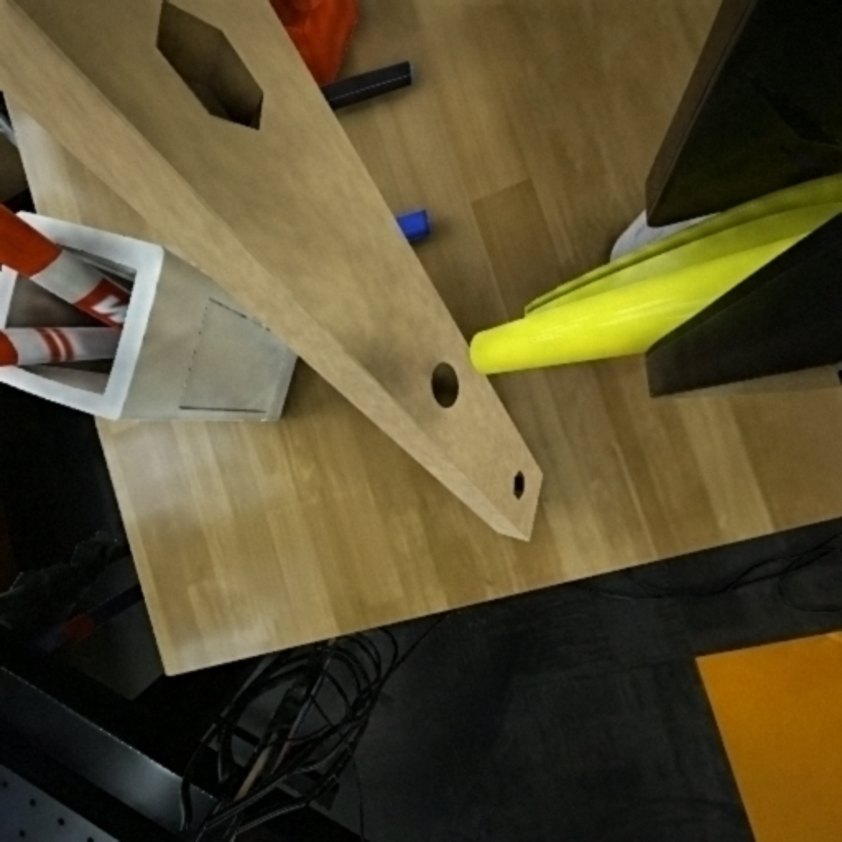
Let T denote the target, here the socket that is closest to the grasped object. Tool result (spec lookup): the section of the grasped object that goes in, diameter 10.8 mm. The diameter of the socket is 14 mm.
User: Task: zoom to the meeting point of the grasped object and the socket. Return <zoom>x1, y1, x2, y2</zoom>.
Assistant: <zoom>340, 220, 660, 540</zoom>
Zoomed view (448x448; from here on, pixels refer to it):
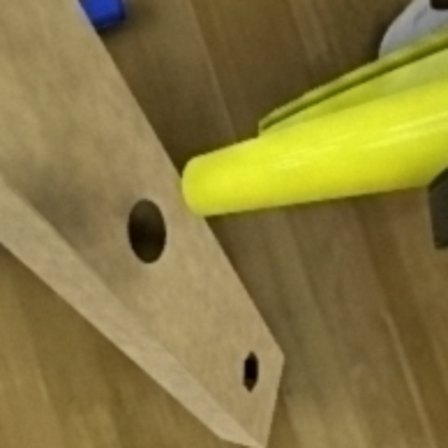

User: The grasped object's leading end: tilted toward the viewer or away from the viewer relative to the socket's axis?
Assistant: Away

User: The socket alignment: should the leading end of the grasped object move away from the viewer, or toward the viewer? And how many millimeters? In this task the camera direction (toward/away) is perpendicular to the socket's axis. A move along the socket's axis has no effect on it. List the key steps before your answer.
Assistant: Leading end at x=200, y=187, socket at x=148, y=231
Gap along the axis ≈ 15.0 mm
Pushed straight in, it lands at x=135, y=199
Its miss has a component of 7.8 px toward the viewer
Scale that way ≈ 2.78 px/mm
Offset = 7.8 / 2.78 = 2.8 mm
Final answer: Away, 2.8 mm
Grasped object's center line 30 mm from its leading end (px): x=400, y=139
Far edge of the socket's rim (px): x=165, y=227
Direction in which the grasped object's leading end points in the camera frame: [-0.63, -0.01, 0.78]
